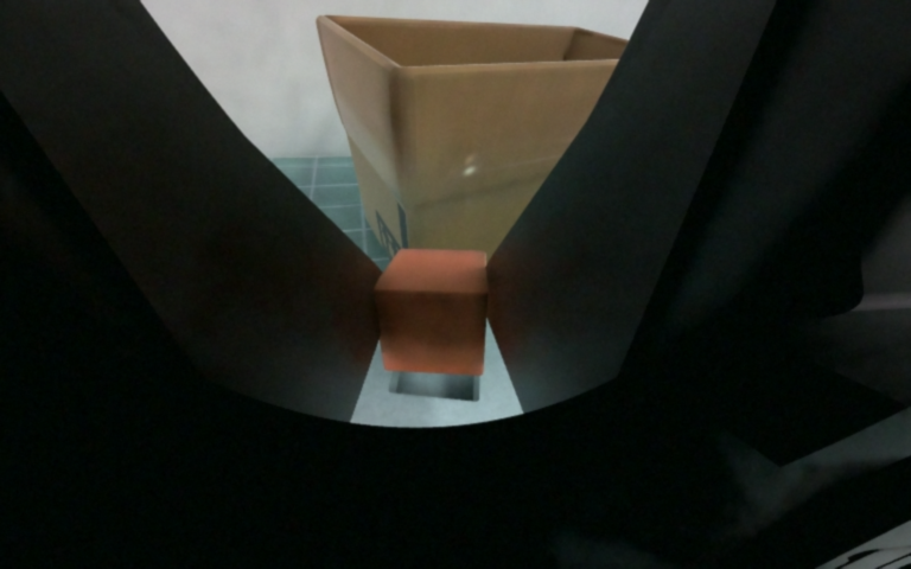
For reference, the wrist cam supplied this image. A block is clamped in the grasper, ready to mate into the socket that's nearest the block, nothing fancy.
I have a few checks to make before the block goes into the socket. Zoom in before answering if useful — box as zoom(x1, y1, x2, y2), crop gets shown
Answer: zoom(330, 240, 550, 460)
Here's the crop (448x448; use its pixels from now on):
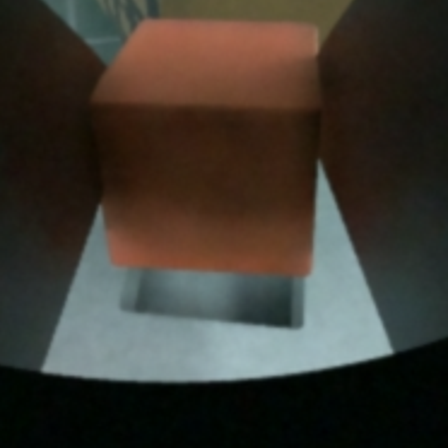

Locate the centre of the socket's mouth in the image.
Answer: (221, 234)

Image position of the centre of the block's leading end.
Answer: (222, 207)

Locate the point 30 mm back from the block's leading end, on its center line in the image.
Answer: (216, 75)

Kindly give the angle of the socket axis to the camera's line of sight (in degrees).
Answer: 25.6°

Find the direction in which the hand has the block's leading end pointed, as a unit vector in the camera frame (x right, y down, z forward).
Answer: [0.00, 0.88, 0.48]

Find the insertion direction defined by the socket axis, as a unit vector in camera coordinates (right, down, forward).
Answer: [-0.08, 0.65, 0.76]

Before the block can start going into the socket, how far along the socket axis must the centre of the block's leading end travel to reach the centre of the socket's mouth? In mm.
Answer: 12.6 mm

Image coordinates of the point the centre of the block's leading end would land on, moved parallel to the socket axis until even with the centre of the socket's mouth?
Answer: (220, 235)

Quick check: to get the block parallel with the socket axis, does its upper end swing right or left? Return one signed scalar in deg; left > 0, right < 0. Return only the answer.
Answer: -5.4

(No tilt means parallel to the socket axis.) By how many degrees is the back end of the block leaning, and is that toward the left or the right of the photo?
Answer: 5.4°, toward the left.

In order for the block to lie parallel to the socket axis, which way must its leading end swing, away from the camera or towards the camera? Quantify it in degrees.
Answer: Away, 20.9°

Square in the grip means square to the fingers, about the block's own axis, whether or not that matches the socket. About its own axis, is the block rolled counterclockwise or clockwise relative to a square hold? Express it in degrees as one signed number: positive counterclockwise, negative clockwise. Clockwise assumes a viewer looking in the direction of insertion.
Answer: -8.4

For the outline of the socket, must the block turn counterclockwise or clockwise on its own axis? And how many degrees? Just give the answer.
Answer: Counterclockwise, 1.0°

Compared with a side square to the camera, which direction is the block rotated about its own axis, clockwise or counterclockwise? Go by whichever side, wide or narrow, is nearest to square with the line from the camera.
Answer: Clockwise
